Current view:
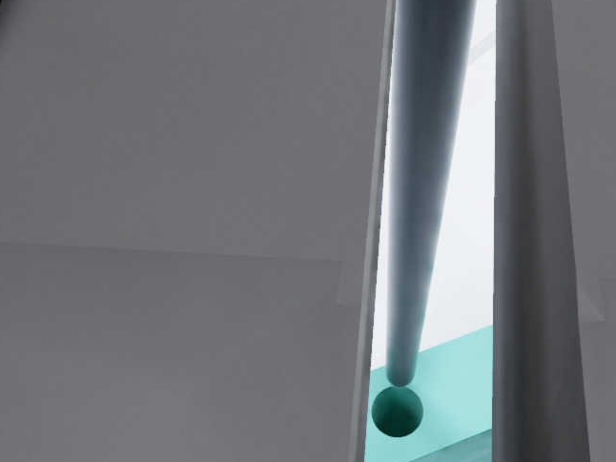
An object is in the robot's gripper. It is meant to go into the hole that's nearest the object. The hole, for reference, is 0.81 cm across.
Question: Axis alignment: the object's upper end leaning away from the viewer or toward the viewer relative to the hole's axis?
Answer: Away
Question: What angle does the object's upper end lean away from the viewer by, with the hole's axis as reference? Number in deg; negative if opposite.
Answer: 5
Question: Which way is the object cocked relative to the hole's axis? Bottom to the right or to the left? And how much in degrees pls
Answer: Right, 1°
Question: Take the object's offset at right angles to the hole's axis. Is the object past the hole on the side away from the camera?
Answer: Yes
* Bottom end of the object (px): [399, 377]
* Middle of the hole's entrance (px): [397, 411]
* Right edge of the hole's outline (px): [423, 414]
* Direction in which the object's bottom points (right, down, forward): [-0.06, 0.58, 0.81]
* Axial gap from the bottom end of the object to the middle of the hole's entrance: 3 mm
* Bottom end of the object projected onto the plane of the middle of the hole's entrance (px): [399, 383]
